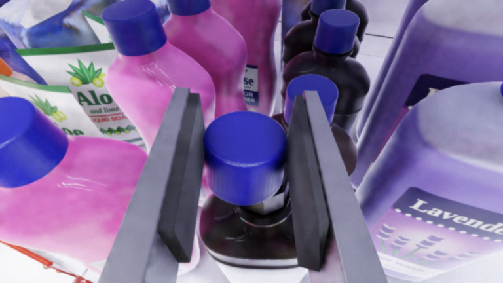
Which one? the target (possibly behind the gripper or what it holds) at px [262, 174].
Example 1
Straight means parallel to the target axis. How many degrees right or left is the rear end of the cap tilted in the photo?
5° right.
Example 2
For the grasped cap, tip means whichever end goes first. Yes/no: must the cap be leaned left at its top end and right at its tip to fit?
yes
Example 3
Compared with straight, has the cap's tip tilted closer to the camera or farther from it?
Closer to the camera.
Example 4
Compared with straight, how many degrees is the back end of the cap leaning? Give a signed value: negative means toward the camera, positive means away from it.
+8°
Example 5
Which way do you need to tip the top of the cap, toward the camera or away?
toward
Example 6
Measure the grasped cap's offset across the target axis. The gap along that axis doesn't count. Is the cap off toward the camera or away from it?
toward
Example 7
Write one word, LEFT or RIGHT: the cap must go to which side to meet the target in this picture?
RIGHT
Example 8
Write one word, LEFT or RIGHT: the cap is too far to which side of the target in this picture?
LEFT
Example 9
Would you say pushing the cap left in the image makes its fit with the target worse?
Yes
